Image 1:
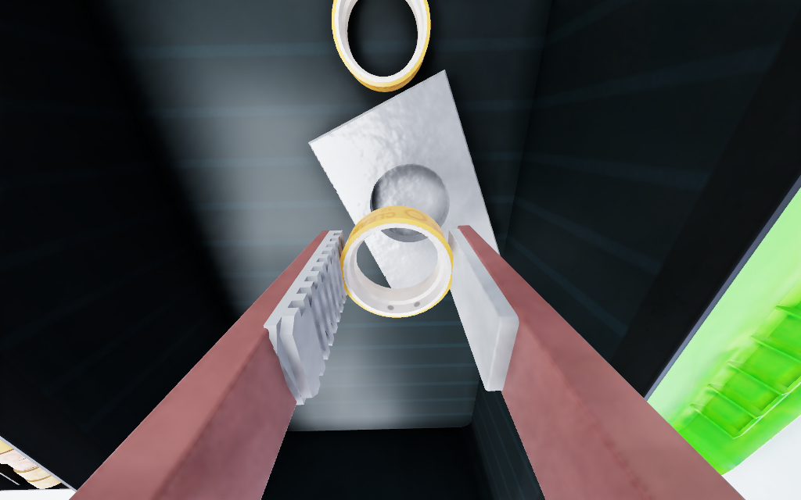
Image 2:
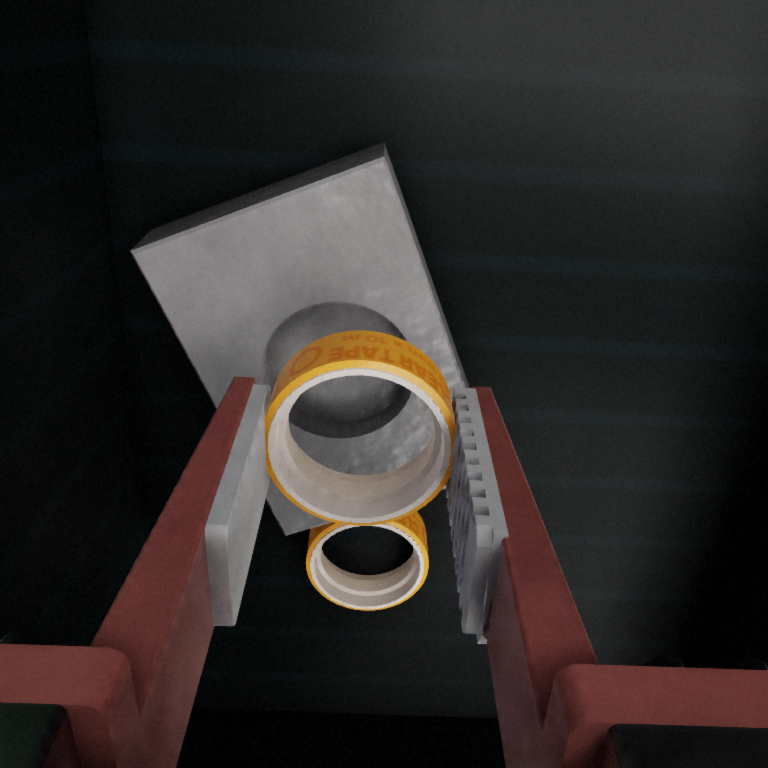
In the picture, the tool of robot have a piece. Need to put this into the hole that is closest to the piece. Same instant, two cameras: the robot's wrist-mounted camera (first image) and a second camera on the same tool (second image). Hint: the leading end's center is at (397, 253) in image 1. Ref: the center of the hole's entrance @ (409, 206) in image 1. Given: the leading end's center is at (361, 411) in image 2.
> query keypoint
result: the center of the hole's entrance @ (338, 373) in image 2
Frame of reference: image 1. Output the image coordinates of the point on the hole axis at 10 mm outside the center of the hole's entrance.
(410, 212)
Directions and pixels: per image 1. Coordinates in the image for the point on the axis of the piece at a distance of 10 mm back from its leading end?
(397, 268)
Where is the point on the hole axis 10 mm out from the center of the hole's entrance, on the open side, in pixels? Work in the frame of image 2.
(336, 394)
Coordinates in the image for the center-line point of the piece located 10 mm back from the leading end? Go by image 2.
(360, 439)
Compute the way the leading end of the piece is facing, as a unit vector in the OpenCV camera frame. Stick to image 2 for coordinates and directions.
[0.00, -0.47, 0.88]
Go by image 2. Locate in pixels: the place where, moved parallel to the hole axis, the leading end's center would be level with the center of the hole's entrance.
(364, 343)
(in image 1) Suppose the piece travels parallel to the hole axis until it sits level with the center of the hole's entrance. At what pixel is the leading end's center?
(397, 223)
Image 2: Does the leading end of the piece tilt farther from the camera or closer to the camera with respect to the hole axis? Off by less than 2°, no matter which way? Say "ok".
ok
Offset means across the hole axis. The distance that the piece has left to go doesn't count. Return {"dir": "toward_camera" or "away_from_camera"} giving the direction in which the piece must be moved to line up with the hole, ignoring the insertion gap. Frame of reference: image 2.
{"dir": "away_from_camera"}
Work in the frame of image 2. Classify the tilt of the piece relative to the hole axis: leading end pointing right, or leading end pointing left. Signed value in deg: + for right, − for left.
+0.4
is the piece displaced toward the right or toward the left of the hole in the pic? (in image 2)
toward the right
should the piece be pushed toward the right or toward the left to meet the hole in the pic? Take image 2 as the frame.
toward the left
